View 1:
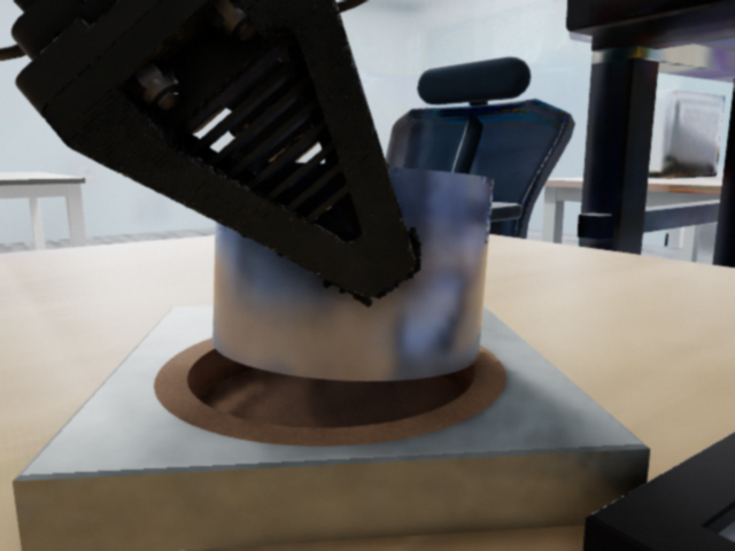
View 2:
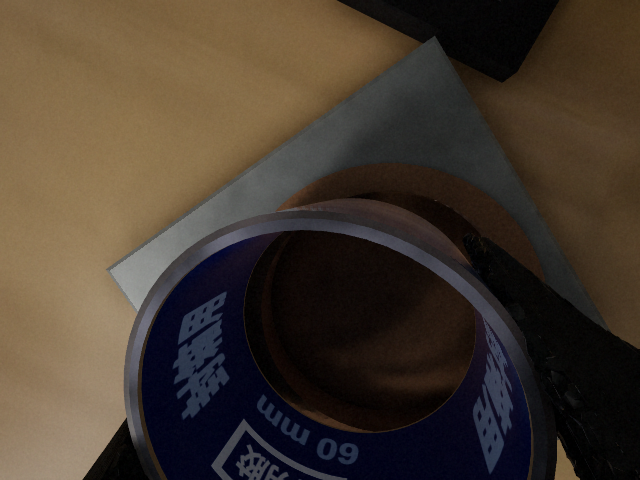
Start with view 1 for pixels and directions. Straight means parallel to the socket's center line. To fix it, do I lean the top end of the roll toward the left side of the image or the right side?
Left side
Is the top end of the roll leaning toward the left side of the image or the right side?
Right side
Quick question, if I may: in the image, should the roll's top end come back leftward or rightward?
It should come back 3.5° leftward.
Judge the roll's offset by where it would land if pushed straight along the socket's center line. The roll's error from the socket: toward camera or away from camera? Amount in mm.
Away from camera, 9.8 mm.
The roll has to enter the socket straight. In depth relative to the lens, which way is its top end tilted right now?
Away from the lens
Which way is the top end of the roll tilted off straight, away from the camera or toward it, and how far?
Away from the camera, 4.2 degrees
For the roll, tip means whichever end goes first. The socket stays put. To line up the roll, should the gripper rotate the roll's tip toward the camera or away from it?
Rotate the tip 4.2° away from the camera.
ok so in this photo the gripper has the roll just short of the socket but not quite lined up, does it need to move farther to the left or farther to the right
farther to the left
